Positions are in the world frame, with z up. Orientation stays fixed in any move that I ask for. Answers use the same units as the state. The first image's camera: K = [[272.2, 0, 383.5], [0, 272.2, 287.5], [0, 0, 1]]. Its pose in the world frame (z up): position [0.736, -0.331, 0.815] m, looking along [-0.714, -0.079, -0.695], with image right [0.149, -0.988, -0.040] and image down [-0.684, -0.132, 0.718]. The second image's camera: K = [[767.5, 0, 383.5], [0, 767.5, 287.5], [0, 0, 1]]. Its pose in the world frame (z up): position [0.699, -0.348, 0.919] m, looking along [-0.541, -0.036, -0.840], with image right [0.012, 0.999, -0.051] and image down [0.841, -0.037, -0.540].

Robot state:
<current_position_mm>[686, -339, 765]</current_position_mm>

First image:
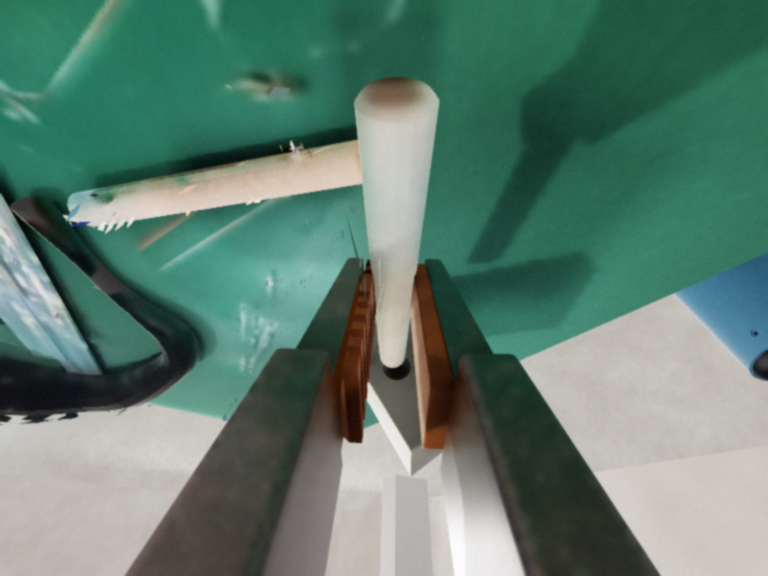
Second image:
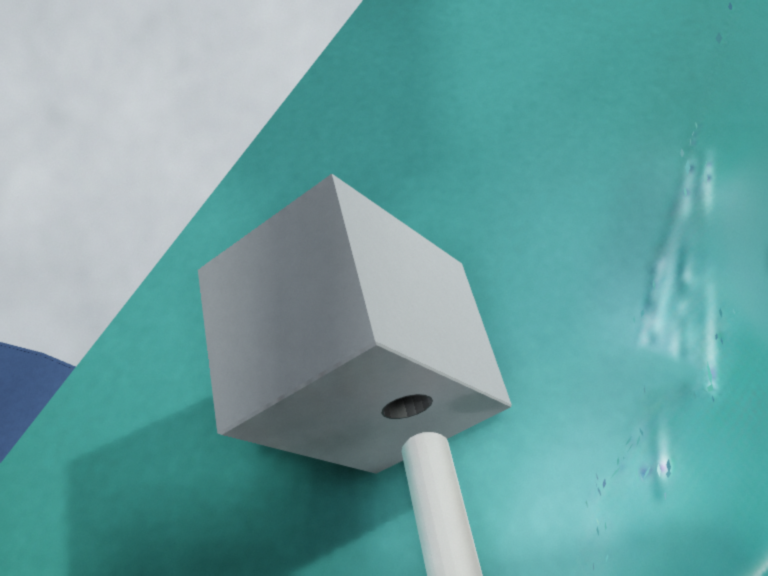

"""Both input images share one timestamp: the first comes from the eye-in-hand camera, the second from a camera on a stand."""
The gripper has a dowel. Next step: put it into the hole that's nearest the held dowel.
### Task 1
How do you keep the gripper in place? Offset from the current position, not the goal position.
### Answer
[0, 0, 0]
